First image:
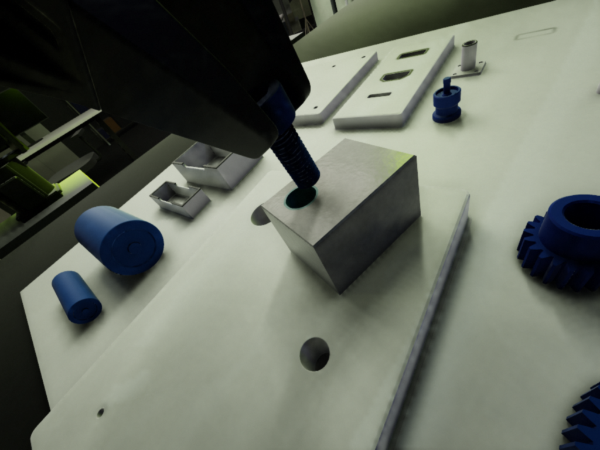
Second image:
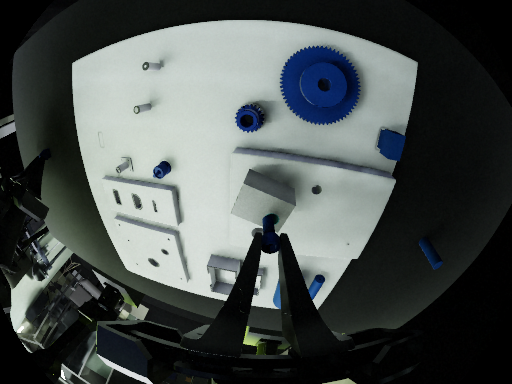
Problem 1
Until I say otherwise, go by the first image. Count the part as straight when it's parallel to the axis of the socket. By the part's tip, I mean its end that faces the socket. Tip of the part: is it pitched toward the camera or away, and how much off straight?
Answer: Away, 5°
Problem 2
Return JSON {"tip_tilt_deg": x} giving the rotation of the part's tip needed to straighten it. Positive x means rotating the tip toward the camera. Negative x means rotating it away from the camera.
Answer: {"tip_tilt_deg": 5}
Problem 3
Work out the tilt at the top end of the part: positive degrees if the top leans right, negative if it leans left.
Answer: -7°
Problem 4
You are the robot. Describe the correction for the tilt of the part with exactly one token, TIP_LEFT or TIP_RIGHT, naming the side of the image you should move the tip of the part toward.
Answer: TIP_LEFT
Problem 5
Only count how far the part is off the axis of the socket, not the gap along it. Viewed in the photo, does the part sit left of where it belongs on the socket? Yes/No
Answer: No
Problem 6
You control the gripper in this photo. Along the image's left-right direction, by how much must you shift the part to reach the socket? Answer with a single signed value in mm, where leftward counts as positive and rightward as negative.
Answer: +5 mm
